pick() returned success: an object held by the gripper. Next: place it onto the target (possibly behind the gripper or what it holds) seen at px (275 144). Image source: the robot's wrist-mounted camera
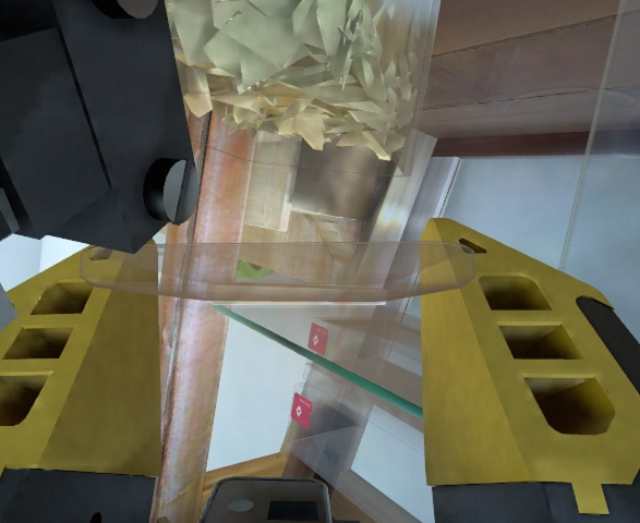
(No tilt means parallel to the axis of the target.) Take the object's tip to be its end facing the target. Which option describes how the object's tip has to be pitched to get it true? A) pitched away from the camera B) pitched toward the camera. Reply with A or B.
B
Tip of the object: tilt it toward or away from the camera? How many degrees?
Toward, 13°
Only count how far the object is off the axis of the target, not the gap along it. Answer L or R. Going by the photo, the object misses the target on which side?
R
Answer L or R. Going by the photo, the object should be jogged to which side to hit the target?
L
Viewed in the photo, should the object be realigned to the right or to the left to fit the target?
Left
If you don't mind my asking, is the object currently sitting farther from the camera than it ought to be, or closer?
closer
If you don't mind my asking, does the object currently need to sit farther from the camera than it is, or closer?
farther
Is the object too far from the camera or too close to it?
Too close to the camera, by 12.1 mm.
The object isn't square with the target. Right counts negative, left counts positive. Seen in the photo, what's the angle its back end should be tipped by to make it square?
9°
